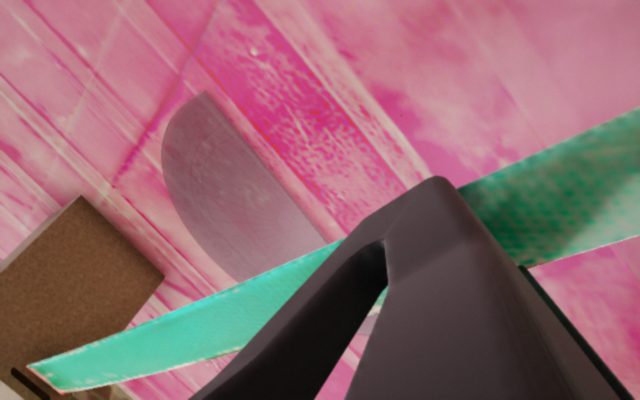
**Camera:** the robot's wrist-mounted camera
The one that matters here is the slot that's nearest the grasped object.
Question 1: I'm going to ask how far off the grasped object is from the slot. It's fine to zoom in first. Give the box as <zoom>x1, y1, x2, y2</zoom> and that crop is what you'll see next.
<zoom>0, 250, 150, 400</zoom>
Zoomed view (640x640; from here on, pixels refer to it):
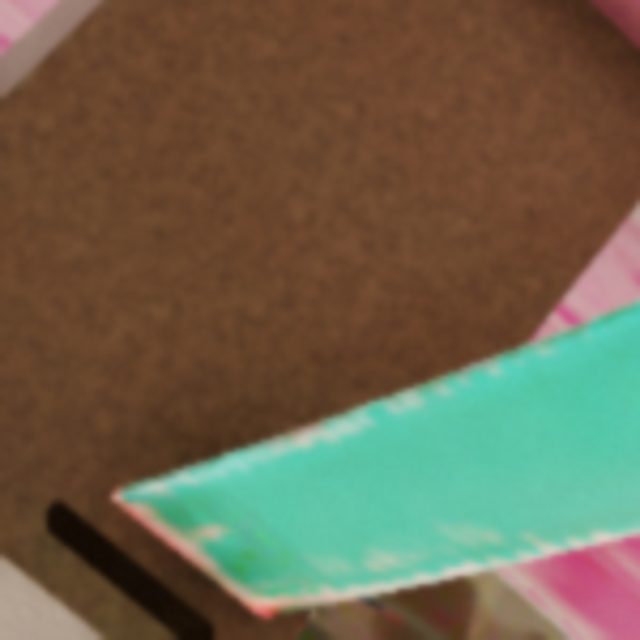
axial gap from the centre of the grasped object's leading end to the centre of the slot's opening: 2.5 mm
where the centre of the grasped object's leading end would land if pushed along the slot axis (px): [179, 556]
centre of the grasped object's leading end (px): [190, 553]
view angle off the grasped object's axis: 18°
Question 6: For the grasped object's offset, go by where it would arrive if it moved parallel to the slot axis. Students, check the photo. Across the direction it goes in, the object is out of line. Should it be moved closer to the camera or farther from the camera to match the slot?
Closer
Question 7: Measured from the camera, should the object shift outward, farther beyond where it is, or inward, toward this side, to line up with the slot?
Inward
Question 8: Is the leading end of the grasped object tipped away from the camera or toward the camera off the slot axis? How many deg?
1° away
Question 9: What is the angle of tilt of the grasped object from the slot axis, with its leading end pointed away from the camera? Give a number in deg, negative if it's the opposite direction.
1
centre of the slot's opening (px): [131, 579]
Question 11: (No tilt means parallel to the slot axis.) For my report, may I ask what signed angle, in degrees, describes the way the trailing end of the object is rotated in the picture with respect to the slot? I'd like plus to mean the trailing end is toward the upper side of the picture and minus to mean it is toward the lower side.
+4°
